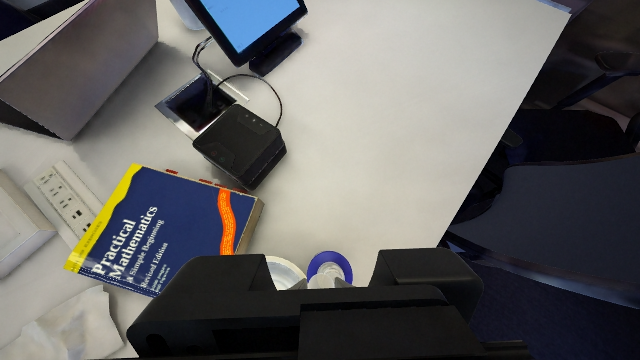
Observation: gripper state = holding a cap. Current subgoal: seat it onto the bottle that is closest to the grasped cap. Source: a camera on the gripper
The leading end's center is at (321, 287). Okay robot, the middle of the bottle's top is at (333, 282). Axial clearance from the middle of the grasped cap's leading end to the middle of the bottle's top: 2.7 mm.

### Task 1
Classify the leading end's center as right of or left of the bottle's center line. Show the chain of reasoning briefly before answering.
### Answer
Leading end at (321, 287), bottle at (333, 282)
Gap along the axis ≈ 2.7 mm
Pushed straight on, it lands at (321, 286)
Its miss has a component of 12.3 px left
Scale that way ≈ 1.19 px/mm
Offset = 12.3 / 1.19 = 10.3 mm
Final answer: left

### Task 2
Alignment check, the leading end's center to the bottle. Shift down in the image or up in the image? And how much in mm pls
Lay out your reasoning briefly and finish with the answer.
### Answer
Leading end at (321, 287), bottle at (333, 282)
Gap along the axis ≈ 2.7 mm
Pushed straight on, it lands at (321, 286)
Its miss has a component of 4.0 px down in the image
Scale that way ≈ 1.34 px/mm
Offset = 4.0 / 1.34 = 3.0 mm
Final answer: up, 3.0 mm

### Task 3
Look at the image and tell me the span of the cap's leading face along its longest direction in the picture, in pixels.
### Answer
29 px

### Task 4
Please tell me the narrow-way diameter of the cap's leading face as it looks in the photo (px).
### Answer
27 px

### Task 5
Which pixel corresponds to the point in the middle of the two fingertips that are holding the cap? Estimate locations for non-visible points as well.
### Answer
(320, 282)

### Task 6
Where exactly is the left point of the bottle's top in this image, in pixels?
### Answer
(322, 282)

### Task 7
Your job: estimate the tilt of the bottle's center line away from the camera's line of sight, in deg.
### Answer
9°
